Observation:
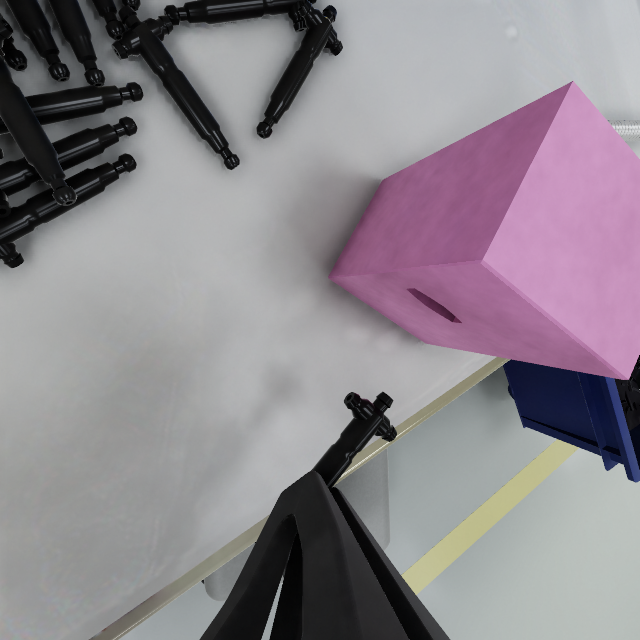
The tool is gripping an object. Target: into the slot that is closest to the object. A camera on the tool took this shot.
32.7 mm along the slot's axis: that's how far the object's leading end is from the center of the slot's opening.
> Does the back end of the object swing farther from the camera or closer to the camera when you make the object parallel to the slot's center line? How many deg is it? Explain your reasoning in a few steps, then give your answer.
Leading end at [387, 396]
30 mm back along its center line: [328, 470]
If it were straight, that would be at [344, 481]
The difference has a component of 0.9 px closer to the camera
At about 0.55 px/mm, that's 0.9 / 0.55 = 1.6 mm
Its back end leans asin(1.6 / 30) = 3° that way, so its leading end points farther from the camera
Answer: farther, 3°
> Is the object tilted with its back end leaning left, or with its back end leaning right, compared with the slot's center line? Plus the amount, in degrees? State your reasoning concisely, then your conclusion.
Leading end at [387, 396]
30 mm back along its center line: [328, 470]
If it were straight, that would be at [344, 481]
The difference has a component of 18.9 px left
At about 3.26 px/mm, that's 18.9 / 3.26 = 5.8 mm
Its back end leans asin(5.8 / 30) = 11° that way, so its leading end points right
Answer: left, 11°
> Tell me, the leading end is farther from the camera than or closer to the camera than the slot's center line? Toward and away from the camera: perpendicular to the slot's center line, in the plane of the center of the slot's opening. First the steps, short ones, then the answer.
Leading end at [387, 396], slot at [434, 306]
Gap along the axis ≈ 32.7 mm
Pushed straight in, it lands at [432, 308]
Its miss has a component of 3.2 px farther from the camera
Scale that way ≈ 0.87 px/mm
Offset = 3.2 / 0.87 = 3.7 mm
Answer: farther
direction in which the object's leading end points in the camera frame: [0.65, -0.75, 0.14]
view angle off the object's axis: 84°
